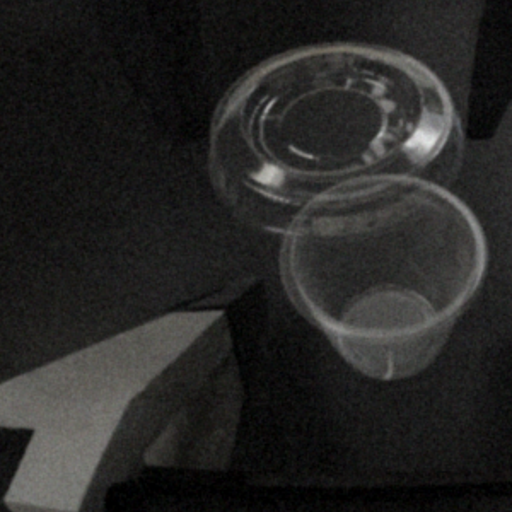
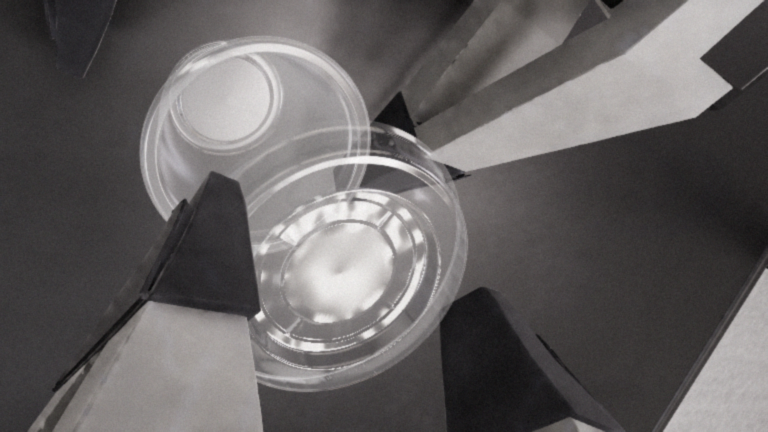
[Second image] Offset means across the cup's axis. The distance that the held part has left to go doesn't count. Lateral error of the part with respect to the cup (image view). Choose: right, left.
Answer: Right
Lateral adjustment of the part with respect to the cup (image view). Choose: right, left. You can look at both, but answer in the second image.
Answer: Left
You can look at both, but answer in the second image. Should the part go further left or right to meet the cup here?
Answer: left
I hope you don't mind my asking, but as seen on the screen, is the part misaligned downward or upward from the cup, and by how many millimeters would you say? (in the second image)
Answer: Downward, 8 mm
